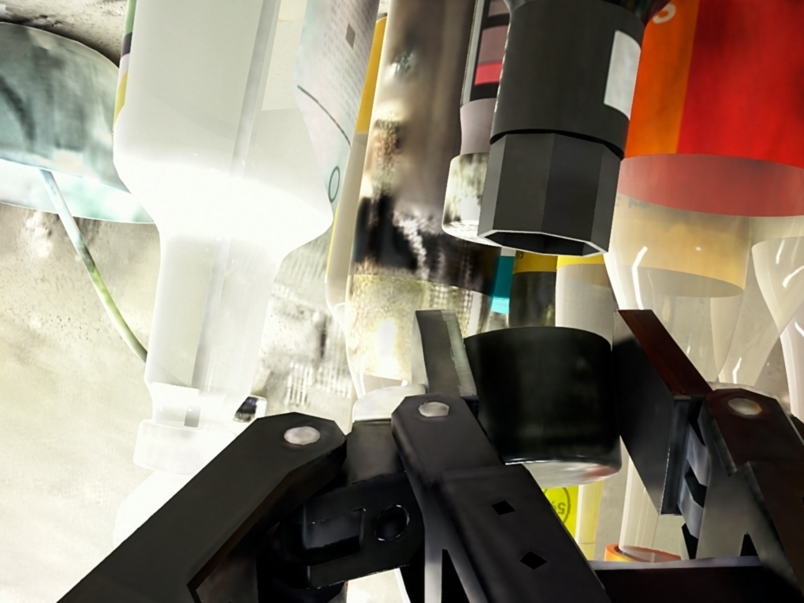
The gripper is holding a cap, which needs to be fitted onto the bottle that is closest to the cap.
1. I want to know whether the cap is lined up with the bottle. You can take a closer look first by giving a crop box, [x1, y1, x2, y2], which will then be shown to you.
[280, 163, 720, 603]
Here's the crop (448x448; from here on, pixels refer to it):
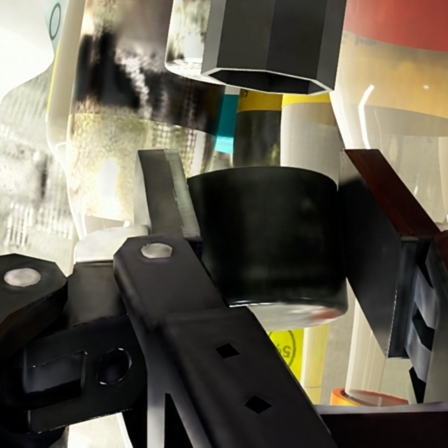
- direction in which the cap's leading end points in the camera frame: [-0.03, -0.94, 0.34]
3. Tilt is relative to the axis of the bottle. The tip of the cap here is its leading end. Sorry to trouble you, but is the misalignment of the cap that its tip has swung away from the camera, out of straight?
Yes
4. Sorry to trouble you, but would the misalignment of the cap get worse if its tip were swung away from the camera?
Yes
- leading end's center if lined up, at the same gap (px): (249, 196)
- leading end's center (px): (249, 192)
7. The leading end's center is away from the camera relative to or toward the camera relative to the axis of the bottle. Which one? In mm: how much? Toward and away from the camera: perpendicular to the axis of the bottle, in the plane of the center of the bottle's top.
toward, 18.1 mm
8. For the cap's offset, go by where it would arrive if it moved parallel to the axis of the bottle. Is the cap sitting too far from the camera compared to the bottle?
No
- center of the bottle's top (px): (266, 82)
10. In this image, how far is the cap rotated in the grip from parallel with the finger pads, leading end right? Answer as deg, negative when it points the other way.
-1
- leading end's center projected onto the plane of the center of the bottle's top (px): (267, 66)
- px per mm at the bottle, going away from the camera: 0.8
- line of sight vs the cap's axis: 74 degrees
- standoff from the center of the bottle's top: 24.9 mm
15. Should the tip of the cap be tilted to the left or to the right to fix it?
The tip should be tilted to the right.
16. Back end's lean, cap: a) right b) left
a
